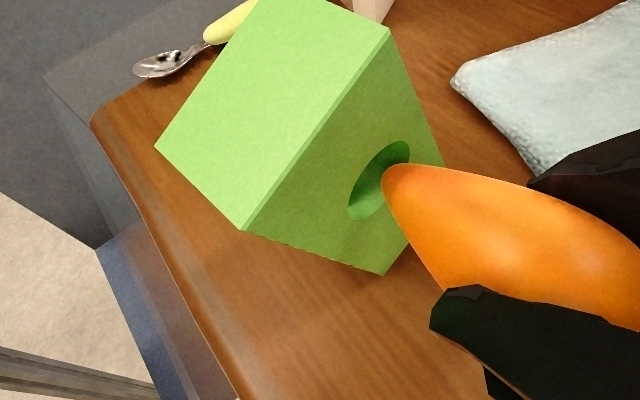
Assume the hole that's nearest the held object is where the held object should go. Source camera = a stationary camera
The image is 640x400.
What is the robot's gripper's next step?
Move the held object 0.003 m toward the bottom of the picture and 0.007 m away from the viewer. Then slide it straight in.
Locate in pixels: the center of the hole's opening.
x=380, y=181
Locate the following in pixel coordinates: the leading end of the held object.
x=385, y=172
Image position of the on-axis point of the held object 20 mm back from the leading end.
x=451, y=219
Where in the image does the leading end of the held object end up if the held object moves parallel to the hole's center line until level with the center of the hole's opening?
x=376, y=167
